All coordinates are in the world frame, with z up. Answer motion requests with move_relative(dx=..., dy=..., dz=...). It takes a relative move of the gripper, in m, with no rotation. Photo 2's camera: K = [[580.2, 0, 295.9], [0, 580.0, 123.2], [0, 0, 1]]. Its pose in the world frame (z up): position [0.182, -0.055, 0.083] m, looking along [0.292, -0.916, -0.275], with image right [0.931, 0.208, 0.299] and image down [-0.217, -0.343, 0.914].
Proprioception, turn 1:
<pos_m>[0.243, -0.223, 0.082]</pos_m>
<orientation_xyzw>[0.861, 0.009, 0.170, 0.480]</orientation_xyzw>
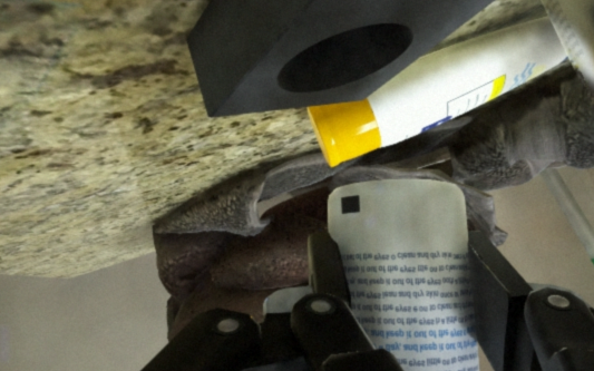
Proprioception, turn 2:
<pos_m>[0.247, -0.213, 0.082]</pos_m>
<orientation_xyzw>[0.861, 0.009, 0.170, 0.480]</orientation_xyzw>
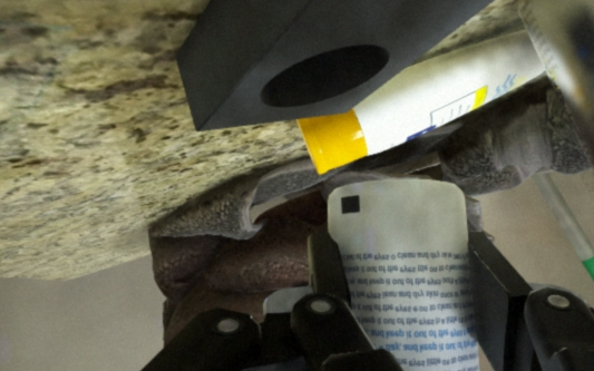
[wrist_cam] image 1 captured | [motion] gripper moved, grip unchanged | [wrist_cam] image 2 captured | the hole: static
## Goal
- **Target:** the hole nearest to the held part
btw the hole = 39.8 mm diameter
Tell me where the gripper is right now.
[0.247, -0.213, 0.082]

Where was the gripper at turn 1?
[0.243, -0.223, 0.082]

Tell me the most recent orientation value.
[0.861, 0.009, 0.170, 0.480]

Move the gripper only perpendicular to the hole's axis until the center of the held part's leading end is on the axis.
move_relative(dx=-0.009, dy=0.000, dz=0.000)
